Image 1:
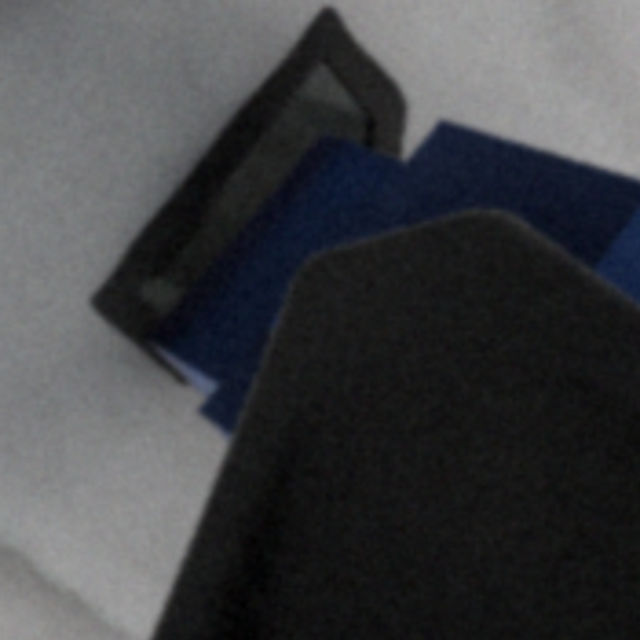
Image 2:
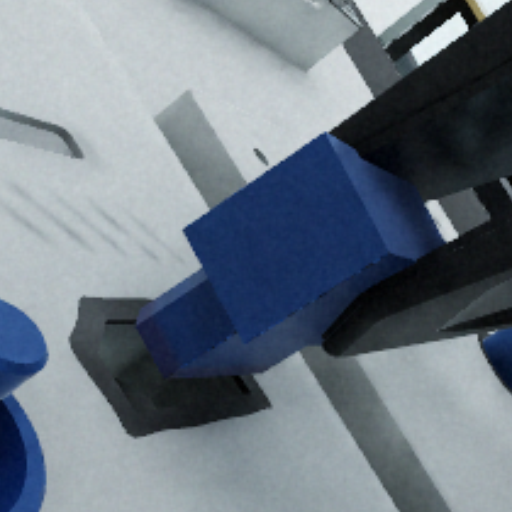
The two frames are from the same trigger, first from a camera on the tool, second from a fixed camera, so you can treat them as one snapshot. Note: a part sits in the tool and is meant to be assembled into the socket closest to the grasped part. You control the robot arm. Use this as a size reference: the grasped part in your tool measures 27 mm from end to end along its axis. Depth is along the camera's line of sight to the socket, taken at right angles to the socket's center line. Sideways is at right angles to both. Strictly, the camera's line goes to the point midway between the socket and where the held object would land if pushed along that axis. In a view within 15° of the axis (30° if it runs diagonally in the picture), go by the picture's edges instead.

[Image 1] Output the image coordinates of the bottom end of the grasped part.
(271, 273)
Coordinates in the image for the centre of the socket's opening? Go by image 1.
(276, 219)
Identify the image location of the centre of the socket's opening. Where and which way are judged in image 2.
(174, 361)
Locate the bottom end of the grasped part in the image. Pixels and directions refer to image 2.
(200, 344)
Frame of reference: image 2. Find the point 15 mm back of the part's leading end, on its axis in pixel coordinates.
(311, 272)
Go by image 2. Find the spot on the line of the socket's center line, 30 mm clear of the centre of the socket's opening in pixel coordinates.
(402, 194)
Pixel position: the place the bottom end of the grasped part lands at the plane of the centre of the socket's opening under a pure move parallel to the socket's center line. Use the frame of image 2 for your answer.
(188, 352)
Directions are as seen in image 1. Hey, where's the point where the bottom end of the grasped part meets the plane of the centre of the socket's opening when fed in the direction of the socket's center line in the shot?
(254, 264)
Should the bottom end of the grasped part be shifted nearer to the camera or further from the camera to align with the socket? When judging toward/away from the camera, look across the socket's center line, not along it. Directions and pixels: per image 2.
nearer
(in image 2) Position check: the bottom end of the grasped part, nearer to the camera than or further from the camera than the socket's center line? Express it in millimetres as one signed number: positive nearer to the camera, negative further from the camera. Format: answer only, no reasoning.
-3.1
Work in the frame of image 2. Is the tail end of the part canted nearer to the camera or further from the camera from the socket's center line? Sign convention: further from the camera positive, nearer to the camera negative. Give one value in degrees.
0
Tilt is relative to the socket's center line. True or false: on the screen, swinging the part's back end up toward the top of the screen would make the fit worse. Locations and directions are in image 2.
False
